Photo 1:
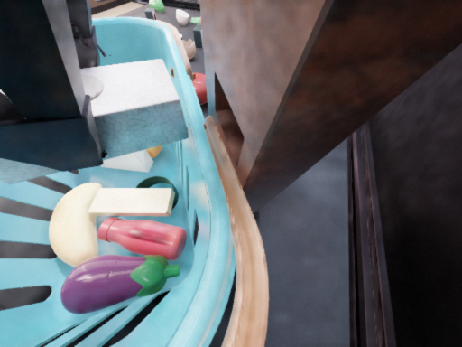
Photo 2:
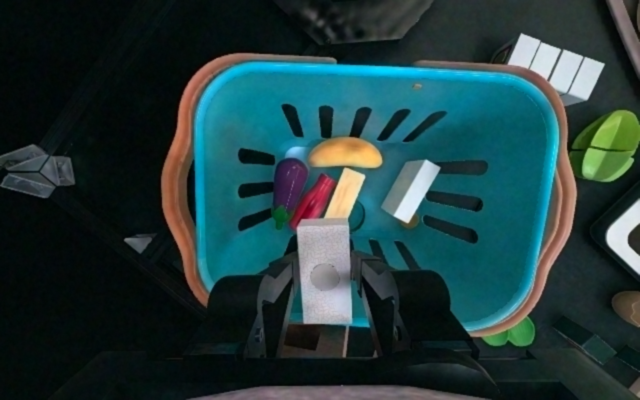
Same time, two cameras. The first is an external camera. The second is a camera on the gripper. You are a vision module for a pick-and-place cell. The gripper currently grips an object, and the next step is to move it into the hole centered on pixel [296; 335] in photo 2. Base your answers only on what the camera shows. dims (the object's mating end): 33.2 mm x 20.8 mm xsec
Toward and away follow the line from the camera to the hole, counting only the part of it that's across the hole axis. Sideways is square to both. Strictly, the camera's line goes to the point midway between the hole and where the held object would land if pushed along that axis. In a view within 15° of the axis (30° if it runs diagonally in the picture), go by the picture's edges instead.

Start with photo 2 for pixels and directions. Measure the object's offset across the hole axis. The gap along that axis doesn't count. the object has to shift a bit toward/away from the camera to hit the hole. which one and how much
away, 1 mm
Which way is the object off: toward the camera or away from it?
Toward the camera, 1 mm.
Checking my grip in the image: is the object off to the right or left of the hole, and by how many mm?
Right, 23 mm
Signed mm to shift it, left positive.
23 mm
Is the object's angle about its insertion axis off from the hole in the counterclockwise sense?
Yes.
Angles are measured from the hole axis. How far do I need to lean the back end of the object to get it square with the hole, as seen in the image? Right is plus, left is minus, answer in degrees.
4°
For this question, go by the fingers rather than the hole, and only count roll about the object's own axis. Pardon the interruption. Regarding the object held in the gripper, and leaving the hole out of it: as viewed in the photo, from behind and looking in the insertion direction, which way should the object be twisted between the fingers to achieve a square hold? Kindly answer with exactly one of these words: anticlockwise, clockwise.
anticlockwise
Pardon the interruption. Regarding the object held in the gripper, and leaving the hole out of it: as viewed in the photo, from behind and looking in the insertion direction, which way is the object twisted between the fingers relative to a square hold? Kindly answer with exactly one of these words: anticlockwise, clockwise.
clockwise
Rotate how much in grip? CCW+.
+3°
